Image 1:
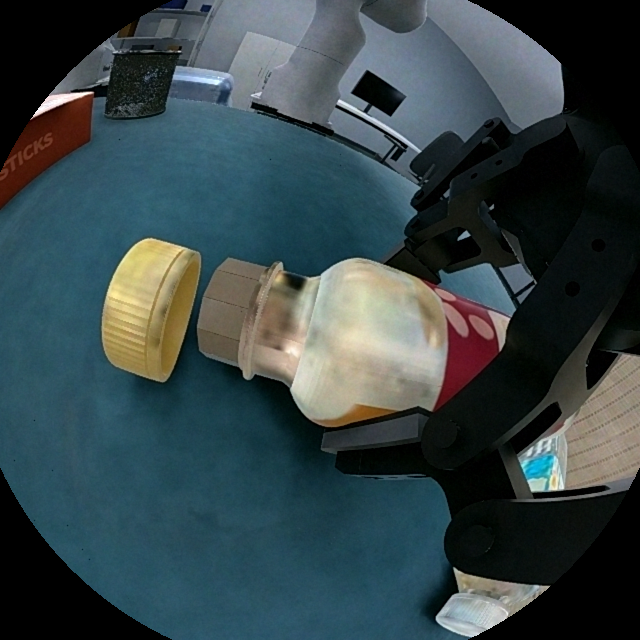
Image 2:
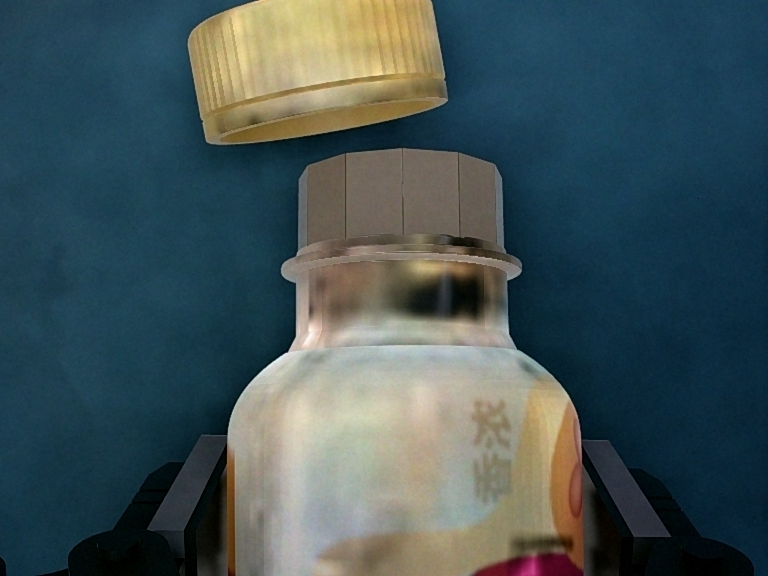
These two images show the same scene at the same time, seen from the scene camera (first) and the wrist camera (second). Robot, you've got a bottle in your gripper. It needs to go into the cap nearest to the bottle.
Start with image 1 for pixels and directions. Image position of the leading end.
[220, 307]

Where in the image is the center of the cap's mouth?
[180, 317]

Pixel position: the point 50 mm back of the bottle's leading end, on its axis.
[364, 346]

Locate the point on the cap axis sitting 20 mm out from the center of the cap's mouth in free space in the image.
[242, 335]

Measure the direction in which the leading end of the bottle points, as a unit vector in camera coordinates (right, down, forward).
[-0.96, -0.26, -0.08]

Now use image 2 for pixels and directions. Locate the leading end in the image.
[400, 178]

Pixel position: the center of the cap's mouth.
[328, 122]

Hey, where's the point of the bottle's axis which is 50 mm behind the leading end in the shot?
[404, 481]

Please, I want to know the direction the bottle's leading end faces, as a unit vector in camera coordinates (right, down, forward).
[-0.01, -0.99, 0.15]

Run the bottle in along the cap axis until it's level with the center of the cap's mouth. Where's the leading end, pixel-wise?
[389, 114]

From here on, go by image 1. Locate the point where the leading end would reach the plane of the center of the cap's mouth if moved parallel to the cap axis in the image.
[190, 298]

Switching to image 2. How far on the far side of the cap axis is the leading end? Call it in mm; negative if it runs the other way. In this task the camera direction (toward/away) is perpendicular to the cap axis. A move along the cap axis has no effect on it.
3.8

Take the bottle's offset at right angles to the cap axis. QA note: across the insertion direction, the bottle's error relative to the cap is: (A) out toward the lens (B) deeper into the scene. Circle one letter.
B

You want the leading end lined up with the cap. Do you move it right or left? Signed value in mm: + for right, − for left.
-10.2

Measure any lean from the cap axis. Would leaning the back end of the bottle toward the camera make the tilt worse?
Yes

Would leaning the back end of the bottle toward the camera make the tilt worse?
Yes

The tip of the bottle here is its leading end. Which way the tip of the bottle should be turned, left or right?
It should be turned to the left.

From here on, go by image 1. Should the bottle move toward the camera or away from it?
toward

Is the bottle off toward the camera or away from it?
away
